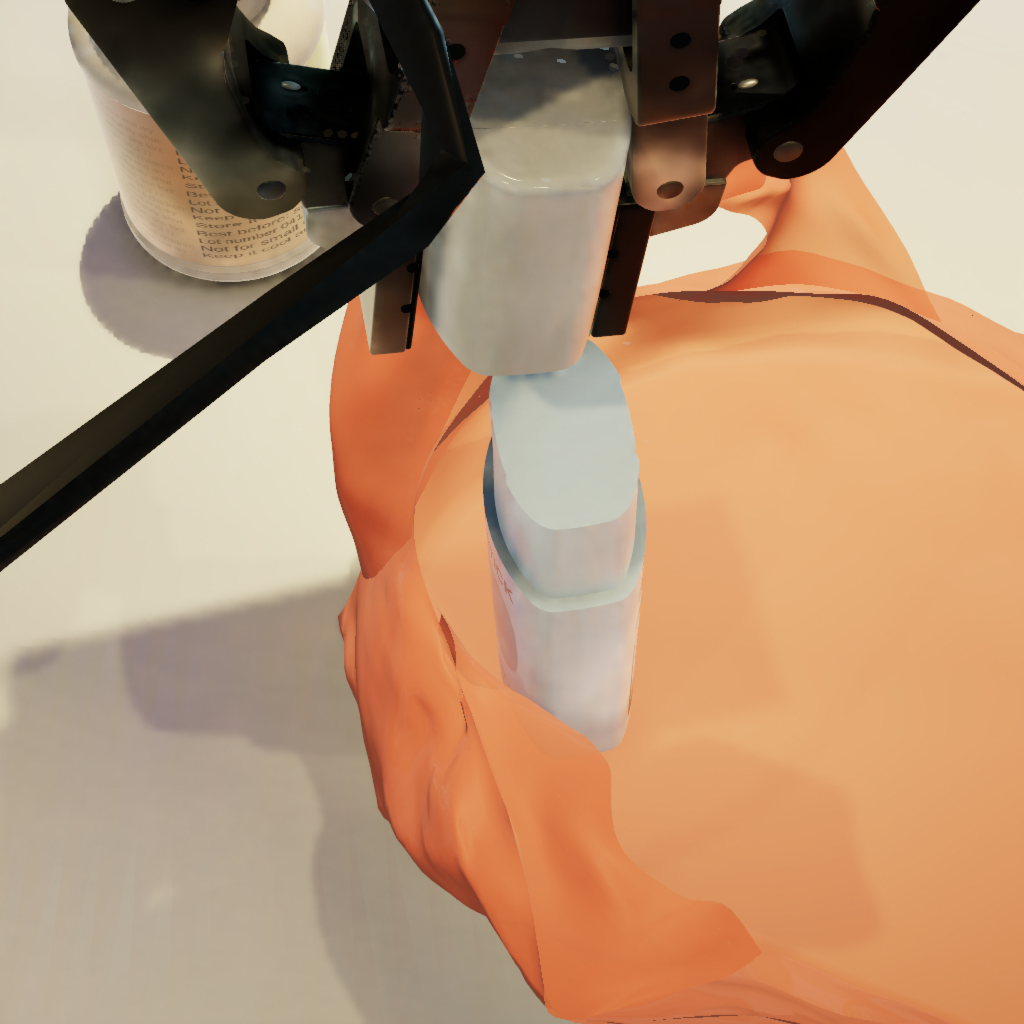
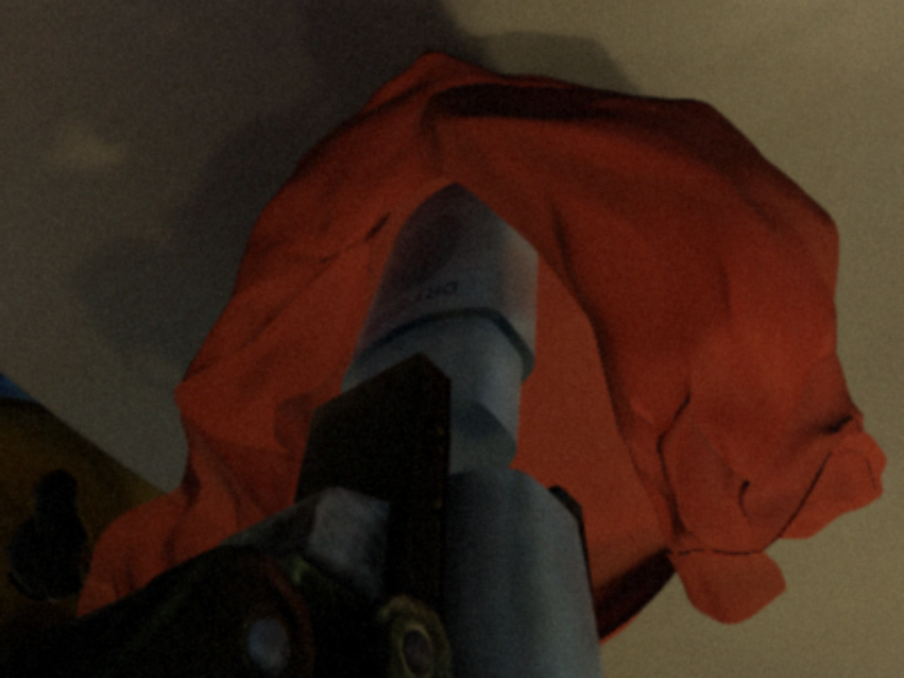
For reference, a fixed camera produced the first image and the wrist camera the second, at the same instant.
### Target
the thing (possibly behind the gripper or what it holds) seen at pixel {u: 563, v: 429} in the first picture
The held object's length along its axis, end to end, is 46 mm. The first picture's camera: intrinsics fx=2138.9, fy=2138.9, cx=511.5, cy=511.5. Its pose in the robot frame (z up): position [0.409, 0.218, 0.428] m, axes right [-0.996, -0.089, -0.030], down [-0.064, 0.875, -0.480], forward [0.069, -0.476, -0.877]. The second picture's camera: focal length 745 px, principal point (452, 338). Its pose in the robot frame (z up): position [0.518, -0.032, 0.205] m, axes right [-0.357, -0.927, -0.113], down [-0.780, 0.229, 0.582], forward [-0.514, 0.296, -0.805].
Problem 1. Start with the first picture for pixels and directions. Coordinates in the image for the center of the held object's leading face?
(502, 267)
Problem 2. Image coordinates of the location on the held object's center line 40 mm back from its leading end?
(526, 97)
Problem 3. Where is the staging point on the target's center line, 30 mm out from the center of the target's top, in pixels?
(561, 336)
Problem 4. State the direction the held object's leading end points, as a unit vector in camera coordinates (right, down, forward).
[-0.10, 0.55, 0.83]
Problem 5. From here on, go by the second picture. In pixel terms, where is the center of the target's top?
(416, 461)
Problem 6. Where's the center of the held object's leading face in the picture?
(424, 553)
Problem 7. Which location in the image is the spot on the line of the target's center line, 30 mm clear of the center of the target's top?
(388, 593)
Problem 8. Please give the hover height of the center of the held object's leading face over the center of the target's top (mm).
32.4 mm
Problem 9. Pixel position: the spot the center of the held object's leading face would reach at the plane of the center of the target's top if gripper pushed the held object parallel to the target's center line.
(449, 409)
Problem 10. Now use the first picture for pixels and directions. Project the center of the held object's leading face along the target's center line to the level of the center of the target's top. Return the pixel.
(508, 372)
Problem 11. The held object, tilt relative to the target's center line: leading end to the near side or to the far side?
Near side
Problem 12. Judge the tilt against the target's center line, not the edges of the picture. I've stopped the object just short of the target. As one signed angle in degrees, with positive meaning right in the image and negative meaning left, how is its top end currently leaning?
7°
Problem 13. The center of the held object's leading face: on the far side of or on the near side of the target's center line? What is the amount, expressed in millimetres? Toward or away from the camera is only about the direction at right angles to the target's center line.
Far side, 12.4 mm
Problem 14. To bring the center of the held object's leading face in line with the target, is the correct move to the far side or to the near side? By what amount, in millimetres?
Near side, 12.4 mm
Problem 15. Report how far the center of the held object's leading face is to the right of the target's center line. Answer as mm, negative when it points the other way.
-9.5
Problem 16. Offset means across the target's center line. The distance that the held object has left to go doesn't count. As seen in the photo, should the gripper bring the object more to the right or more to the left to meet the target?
It should bring it more to the right.
